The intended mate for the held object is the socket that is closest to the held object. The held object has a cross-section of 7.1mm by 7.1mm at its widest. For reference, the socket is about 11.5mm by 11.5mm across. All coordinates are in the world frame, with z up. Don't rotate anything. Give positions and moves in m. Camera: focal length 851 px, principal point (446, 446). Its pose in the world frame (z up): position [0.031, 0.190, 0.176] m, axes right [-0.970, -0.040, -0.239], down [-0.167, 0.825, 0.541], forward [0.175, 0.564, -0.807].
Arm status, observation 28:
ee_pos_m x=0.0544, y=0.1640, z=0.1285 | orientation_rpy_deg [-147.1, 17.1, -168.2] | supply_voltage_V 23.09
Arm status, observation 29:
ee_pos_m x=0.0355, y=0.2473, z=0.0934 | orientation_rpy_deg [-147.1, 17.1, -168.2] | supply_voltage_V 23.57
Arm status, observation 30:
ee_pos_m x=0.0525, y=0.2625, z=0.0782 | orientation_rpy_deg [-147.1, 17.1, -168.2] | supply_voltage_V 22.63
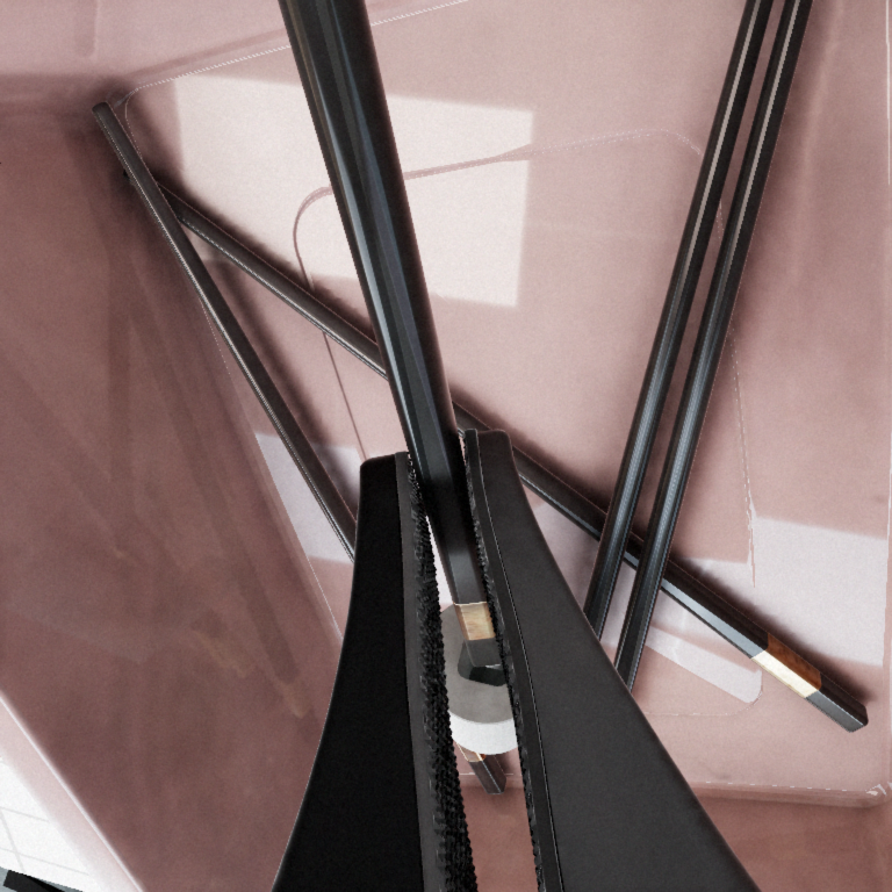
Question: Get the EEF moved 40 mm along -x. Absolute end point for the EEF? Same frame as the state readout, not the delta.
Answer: x=0.0125, y=0.2625, z=0.0782
